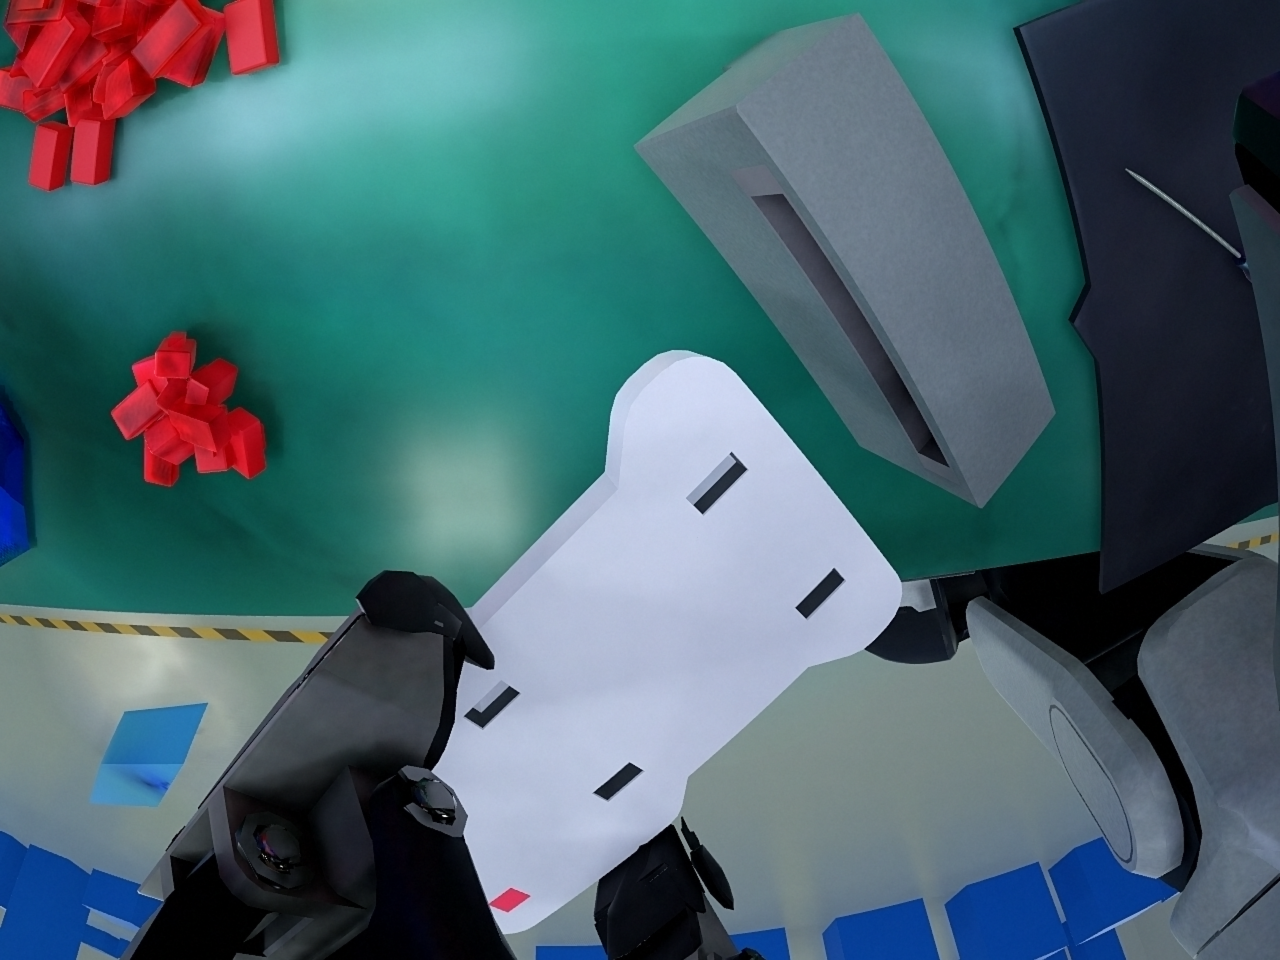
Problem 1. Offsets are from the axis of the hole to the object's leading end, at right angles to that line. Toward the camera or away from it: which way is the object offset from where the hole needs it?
Toward
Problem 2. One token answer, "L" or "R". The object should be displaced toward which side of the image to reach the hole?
L
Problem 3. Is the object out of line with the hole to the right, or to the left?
right
